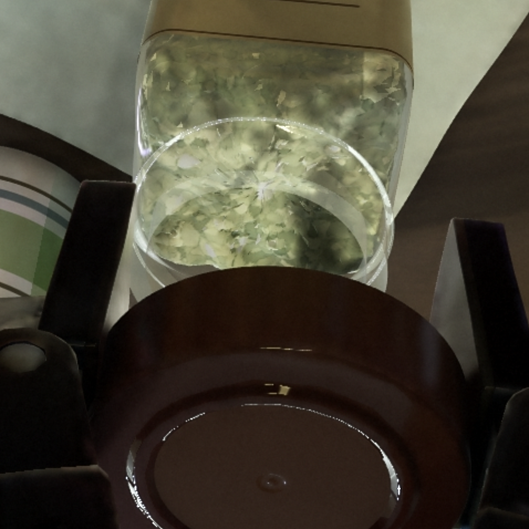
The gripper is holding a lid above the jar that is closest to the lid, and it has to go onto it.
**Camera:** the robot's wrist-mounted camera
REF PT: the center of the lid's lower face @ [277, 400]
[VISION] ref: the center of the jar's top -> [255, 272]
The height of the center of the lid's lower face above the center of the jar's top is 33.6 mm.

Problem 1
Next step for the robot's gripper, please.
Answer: Shift the lid 4 mm left and 11 mm away from the camera. Then push it straight on.
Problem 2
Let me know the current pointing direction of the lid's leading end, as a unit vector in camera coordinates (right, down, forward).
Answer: [0.11, -0.65, 0.75]
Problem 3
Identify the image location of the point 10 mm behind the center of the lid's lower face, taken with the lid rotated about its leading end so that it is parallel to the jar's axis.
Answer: [272, 466]
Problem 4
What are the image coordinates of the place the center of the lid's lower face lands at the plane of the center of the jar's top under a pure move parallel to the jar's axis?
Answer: [290, 218]
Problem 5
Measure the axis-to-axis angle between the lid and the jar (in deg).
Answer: 0.3°
